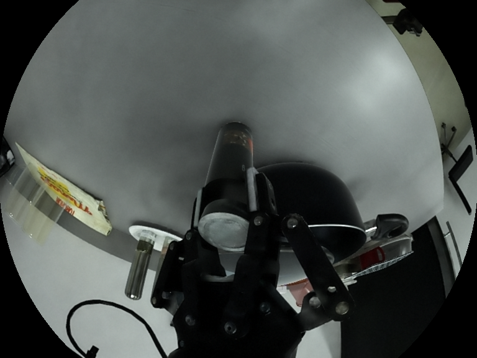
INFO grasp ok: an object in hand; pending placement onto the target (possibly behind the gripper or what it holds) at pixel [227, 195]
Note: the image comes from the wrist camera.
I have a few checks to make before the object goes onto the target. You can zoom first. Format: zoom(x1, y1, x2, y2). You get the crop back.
zoom(180, 140, 300, 260)
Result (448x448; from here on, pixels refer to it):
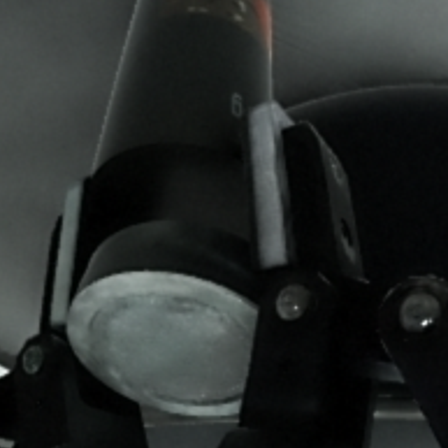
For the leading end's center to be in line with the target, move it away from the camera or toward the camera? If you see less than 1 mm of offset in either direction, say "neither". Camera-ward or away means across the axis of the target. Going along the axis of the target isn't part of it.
Away
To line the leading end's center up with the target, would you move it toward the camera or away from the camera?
Away
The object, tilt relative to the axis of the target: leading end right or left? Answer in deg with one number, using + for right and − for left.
+8
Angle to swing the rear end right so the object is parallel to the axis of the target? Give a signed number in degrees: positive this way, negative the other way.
+8
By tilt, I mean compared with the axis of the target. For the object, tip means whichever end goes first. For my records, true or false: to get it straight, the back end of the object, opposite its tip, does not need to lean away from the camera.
False
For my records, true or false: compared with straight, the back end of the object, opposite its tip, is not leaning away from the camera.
True
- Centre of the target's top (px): x=178, y=208
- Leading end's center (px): x=190, y=302
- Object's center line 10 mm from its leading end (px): x=178, y=343
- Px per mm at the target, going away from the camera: 2.8
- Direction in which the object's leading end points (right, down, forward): [0.17, -0.56, 0.81]
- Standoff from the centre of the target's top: 24.0 mm
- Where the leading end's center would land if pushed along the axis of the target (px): x=199, y=202
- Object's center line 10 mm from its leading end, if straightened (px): x=185, y=350
